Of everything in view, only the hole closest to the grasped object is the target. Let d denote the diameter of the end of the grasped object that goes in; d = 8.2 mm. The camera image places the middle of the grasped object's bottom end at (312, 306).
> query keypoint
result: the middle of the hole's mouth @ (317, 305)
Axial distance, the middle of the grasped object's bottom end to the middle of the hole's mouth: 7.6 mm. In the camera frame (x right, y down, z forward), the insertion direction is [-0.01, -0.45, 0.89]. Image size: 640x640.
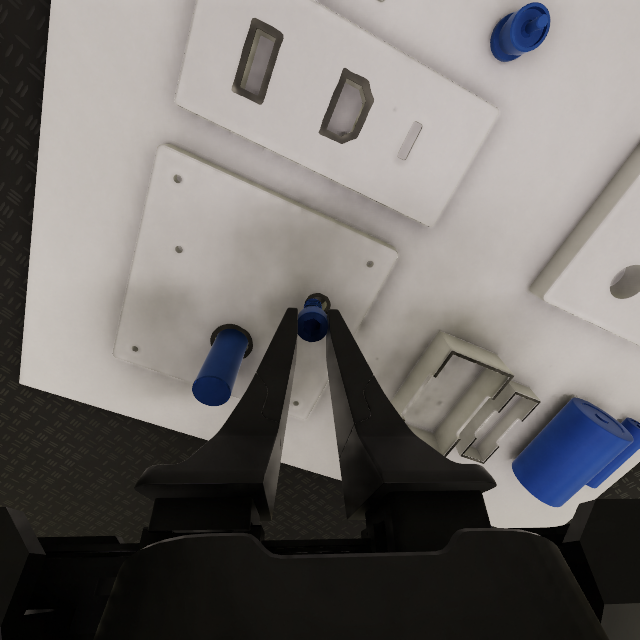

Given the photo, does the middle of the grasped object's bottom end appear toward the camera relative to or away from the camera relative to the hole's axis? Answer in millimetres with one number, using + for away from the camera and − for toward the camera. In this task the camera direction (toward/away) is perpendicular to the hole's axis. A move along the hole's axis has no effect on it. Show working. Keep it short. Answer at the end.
Leading end at (312, 306), hole at (317, 305)
Gap along the axis ≈ 7.6 mm
Pushed straight in, it lands at (312, 299)
Its miss has a component of 5.3 px toward the camera
Scale that way ≈ 1.87 px/mm
Offset = 5.3 / 1.87 = 2.8 mm
Answer: -2.8
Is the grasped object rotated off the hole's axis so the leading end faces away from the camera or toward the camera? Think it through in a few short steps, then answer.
Leading end at (312, 306)
20 mm back along its center line: (312, 320)
If it were straight, that would be at (312, 326)
The difference has a component of 5.6 px toward the camera
At about 2.13 px/mm, that's 5.6 / 2.13 = 2.6 mm
Its tail end leans asin(2.6 / 20) = 7° that way, so its leading end points away from the camera
Answer: away
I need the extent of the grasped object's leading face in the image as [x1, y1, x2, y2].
[303, 297, 321, 314]
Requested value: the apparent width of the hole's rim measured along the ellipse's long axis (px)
18 px
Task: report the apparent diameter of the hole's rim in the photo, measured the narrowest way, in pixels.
16 px
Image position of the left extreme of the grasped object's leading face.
(303, 306)
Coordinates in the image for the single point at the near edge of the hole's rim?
(317, 296)
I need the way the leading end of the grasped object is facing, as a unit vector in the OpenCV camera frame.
[-0.01, -0.33, 0.94]
